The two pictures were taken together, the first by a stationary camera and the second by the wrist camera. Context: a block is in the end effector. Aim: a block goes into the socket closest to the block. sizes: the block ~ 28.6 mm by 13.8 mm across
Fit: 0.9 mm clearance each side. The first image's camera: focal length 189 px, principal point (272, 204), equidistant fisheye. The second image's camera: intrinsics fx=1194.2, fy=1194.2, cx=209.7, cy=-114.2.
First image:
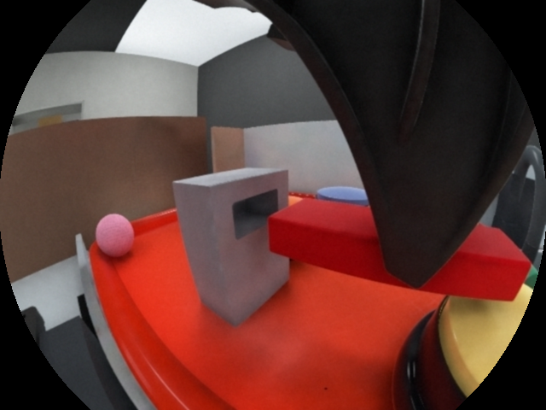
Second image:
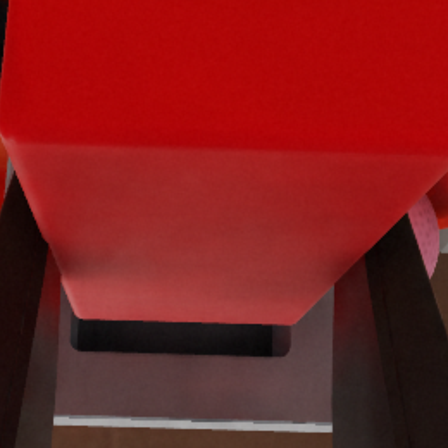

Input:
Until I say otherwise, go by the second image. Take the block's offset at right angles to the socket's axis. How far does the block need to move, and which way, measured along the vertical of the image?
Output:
1.5 mm toward the bottom
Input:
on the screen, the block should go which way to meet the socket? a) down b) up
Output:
a
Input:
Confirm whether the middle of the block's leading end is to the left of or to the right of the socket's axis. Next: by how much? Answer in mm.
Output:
right, 0.1 mm
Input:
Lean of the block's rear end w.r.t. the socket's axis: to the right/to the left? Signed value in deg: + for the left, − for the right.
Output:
1
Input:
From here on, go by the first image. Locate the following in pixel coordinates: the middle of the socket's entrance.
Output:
(258, 211)
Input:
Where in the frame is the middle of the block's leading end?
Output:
(288, 221)
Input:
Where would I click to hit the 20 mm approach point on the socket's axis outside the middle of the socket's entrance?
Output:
(299, 220)
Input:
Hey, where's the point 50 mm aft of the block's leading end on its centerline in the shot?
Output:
(419, 247)
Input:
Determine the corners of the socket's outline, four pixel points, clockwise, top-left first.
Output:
(231, 203), (277, 188), (278, 218), (235, 240)
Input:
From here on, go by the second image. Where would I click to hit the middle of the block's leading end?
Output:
(188, 266)
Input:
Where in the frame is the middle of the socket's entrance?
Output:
(182, 294)
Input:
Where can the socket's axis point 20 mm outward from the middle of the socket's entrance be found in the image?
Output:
(188, 273)
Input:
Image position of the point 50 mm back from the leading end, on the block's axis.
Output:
(206, 179)
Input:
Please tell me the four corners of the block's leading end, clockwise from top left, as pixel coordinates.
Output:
(80, 208), (298, 215), (299, 326), (72, 319)
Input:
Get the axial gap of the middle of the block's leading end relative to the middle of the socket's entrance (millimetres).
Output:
15.1 mm
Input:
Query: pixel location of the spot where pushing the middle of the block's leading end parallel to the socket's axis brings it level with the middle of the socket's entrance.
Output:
(183, 282)
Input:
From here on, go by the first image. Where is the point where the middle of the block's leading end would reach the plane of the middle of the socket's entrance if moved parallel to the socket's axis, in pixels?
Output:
(258, 215)
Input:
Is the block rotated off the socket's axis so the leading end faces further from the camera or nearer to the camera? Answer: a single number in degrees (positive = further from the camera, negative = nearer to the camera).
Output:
-1
